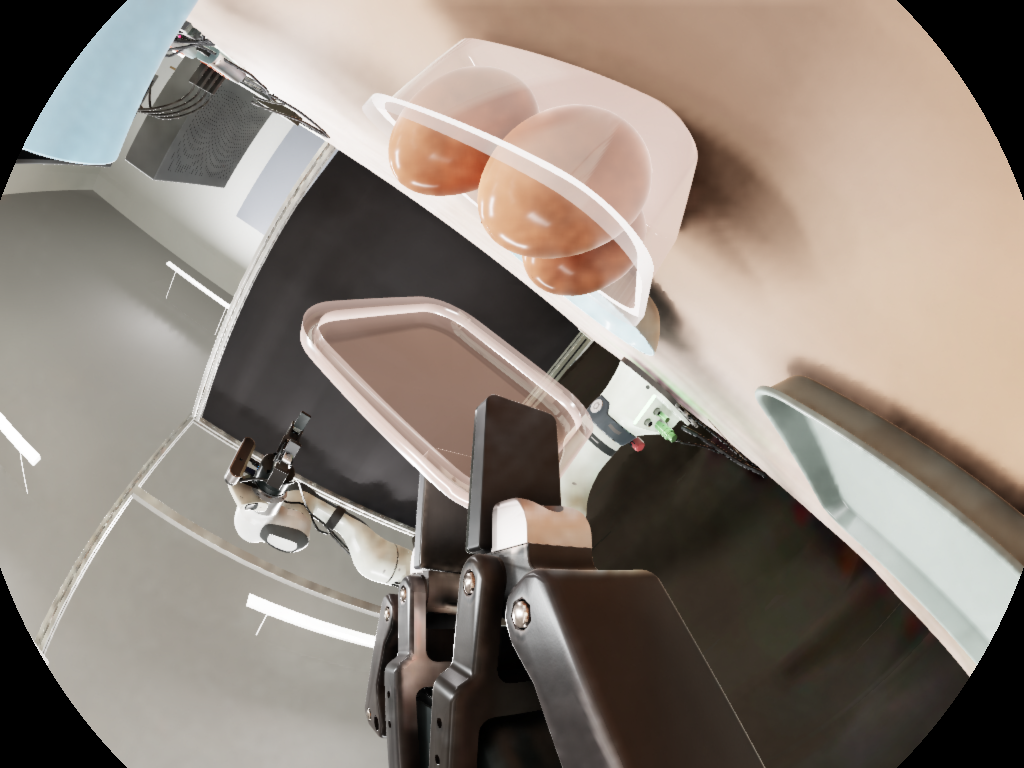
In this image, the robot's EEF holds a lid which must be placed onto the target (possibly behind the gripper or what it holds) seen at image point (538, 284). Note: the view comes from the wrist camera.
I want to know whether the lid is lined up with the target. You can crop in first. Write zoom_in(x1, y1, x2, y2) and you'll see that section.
zoom_in(250, 210, 650, 610)
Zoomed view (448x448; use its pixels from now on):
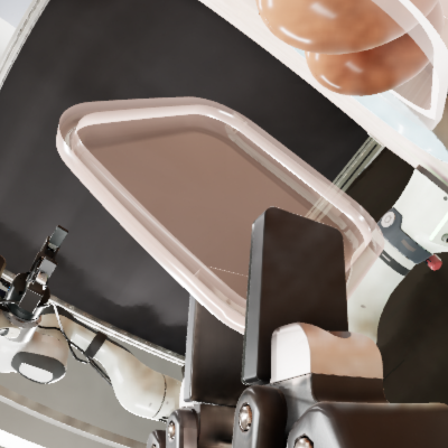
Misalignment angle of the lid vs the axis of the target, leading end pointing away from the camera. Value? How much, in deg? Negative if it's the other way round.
-13.3
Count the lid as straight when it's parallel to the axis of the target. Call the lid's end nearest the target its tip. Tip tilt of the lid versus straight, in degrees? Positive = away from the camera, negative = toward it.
-13.3°
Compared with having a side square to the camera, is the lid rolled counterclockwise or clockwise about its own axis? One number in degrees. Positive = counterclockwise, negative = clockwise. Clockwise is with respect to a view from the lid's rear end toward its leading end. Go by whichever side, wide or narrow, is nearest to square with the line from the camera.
+21.5
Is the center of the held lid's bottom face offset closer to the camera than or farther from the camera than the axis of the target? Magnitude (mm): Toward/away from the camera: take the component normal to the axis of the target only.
Unclear from this view: probably between 7.0 mm closer and 16.0 mm farther. A closer look or another angle would help.
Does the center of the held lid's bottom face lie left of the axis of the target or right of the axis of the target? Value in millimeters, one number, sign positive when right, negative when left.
-1.8
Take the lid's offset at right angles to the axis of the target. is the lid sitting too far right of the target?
no
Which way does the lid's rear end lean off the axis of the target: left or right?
Right
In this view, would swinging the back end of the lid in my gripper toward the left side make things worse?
No
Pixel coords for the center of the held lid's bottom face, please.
[241, 179]
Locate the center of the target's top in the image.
[322, 83]
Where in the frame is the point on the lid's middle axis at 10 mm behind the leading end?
[228, 201]
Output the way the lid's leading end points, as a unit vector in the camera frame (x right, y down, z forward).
[0.50, -0.76, -0.41]
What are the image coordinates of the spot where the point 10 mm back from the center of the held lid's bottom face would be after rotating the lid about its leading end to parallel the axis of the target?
[224, 201]
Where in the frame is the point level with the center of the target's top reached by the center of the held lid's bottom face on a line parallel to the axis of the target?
[318, 80]
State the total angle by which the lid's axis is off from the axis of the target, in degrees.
14.9 degrees
